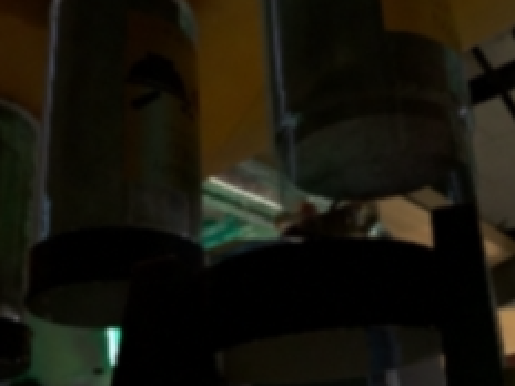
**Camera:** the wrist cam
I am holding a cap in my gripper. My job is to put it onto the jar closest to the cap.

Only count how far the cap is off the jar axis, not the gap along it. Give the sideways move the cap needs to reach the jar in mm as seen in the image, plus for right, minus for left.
+12.5 mm
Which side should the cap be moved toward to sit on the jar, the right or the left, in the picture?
right
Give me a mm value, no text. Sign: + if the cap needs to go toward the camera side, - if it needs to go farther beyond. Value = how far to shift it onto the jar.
-12.1
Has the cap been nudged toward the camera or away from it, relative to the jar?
Toward it
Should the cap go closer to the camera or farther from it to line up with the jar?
Farther
